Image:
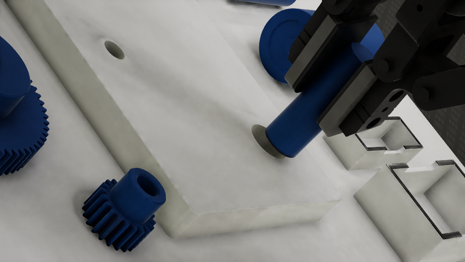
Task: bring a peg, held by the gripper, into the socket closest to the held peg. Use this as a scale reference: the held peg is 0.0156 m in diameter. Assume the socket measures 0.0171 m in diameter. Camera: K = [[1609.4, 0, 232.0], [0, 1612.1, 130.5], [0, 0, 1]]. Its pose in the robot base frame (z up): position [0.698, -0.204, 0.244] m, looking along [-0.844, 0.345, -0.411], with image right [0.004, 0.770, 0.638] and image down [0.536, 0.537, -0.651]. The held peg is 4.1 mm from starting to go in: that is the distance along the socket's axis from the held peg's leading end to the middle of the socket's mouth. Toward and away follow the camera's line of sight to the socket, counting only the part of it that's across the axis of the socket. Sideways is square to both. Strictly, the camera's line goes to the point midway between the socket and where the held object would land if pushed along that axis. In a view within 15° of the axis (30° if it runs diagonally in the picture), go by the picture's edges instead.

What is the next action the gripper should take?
Shift the peg 3.4 mm toward the top of the picture and 3.0 mm to the far side. Then slide it straight in.
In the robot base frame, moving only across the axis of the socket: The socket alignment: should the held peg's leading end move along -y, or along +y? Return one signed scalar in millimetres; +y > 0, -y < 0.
-1.9
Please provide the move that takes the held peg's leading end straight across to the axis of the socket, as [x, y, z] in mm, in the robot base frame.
[-4.1, -1.9, 0.0]
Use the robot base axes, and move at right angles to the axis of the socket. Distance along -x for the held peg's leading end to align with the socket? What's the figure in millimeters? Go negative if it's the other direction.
4.1
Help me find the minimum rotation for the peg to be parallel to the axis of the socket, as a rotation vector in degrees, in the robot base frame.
[0, -1, 0]
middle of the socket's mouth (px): (269, 141)
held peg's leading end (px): (280, 142)
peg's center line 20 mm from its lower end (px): (314, 108)
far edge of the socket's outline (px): (275, 135)
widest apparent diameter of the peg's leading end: 41 px
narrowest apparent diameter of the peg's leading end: 17 px
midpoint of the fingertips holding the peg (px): (331, 91)
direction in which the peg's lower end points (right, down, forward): [-0.63, 0.64, 0.43]
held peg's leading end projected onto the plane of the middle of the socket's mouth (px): (273, 149)
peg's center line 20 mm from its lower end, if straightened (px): (314, 108)
